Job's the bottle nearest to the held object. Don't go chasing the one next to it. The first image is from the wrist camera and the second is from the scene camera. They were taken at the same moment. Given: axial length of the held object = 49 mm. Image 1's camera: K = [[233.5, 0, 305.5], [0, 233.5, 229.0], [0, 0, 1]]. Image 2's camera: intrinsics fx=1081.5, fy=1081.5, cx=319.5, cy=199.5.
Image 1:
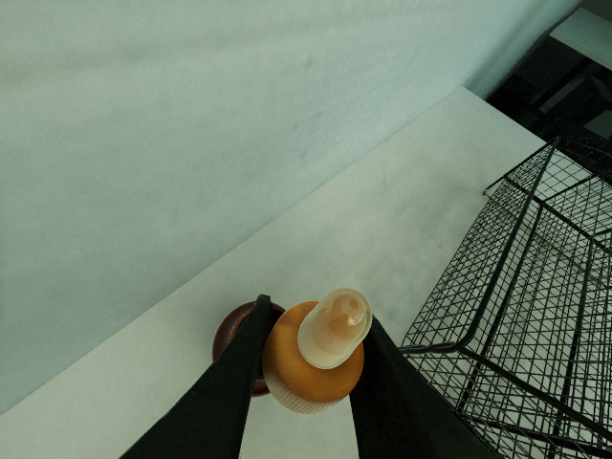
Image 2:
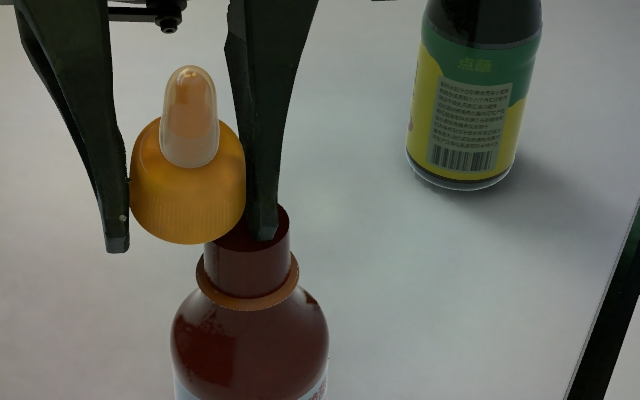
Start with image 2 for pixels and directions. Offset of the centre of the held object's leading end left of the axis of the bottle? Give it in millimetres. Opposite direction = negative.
16.3
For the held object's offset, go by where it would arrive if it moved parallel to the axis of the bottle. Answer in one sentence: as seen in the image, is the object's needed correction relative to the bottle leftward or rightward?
Its needed correction is rightward.
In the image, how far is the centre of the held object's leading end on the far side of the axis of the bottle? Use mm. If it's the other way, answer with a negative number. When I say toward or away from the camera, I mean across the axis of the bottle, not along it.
3.0
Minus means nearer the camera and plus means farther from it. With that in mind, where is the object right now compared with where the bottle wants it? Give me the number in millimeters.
+3.0 mm
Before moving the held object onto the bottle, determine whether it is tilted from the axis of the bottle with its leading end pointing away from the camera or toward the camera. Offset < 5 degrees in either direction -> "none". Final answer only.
away
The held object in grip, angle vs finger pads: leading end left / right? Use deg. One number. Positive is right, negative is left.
0
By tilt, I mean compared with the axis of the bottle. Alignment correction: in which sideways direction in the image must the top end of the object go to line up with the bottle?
Left
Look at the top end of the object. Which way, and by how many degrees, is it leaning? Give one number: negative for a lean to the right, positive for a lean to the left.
-4°
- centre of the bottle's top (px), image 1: [265, 339]
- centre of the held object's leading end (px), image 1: [306, 358]
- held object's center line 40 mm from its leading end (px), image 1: [339, 312]
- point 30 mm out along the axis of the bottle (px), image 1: [273, 331]
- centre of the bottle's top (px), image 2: [246, 222]
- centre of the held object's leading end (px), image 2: [187, 196]
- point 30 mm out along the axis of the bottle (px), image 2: [245, 138]
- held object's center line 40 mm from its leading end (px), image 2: [192, 104]
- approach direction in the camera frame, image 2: [-0.04, 0.75, 0.66]
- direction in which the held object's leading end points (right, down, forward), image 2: [-0.13, 0.58, 0.81]
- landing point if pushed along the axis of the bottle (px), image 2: [188, 216]
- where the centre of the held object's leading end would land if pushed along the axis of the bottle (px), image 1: [302, 359]
